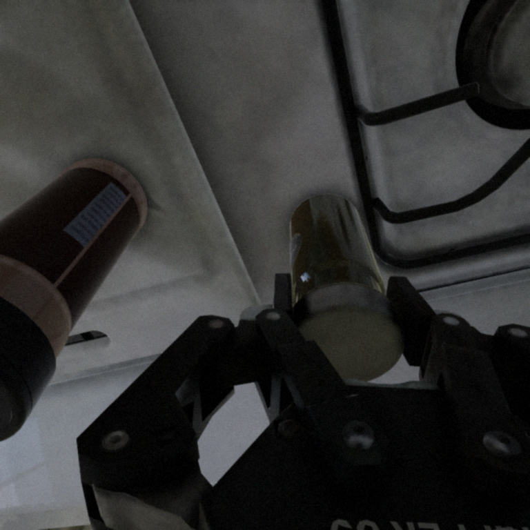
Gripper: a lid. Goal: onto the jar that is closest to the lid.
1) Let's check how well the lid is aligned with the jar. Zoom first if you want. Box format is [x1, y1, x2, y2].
[240, 250, 410, 420]
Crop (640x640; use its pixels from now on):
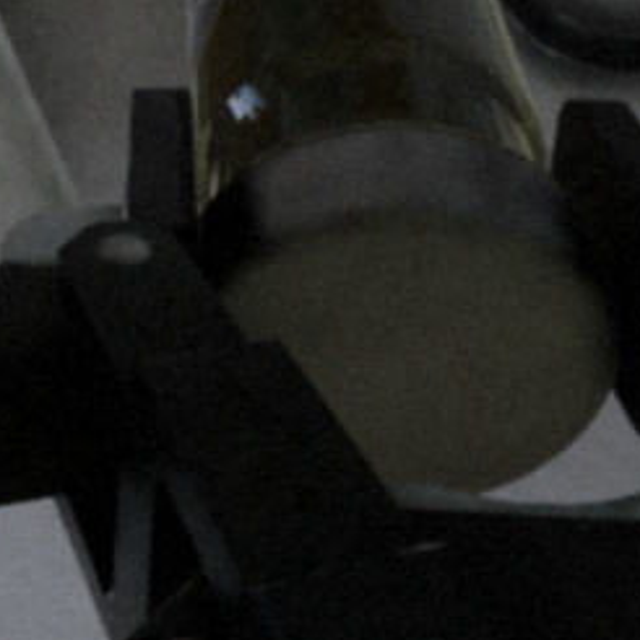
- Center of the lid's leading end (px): (382, 282)
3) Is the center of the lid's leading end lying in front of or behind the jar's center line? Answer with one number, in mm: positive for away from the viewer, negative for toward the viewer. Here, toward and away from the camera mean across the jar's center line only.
-5
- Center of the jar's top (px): (379, 245)
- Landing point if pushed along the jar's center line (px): (371, 217)
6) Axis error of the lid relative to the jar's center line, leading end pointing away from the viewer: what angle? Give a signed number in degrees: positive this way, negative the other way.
1
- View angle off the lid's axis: 43°
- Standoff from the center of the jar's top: 11 mm
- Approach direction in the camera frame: [0.05, -0.57, 0.82]
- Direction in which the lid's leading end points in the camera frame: [0.06, -0.56, 0.83]
